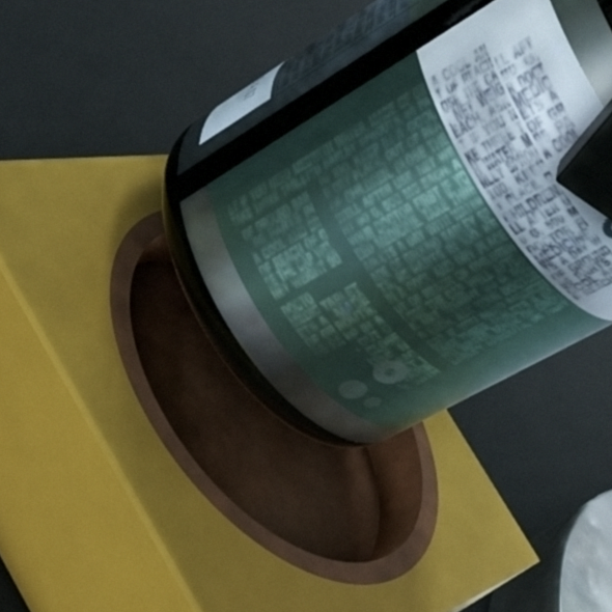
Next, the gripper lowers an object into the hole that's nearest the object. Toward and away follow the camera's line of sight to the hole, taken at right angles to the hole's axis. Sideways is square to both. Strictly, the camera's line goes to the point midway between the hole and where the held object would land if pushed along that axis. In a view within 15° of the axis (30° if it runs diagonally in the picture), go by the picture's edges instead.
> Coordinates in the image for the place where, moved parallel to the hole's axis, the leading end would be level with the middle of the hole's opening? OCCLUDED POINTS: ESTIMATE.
(256, 305)

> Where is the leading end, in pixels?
(274, 290)

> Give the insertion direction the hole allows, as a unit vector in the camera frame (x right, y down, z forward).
[-0.68, 0.53, 0.51]

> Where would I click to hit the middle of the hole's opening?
(284, 387)

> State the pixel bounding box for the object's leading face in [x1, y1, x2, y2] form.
[155, 138, 380, 449]

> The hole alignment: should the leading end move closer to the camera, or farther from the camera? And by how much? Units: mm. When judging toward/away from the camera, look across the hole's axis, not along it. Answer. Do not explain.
9.8 mm closer

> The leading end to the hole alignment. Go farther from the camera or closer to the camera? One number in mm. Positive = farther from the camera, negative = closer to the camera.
-9.8

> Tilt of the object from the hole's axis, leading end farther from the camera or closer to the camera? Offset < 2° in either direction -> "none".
closer

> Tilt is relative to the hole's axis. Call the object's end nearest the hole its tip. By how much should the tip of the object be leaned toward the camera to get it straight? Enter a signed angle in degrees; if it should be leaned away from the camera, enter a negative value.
-2°

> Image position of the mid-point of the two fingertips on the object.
(609, 136)

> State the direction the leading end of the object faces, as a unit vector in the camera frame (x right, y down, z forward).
[-0.77, 0.43, 0.47]

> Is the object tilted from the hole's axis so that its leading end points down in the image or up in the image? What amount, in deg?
8° up
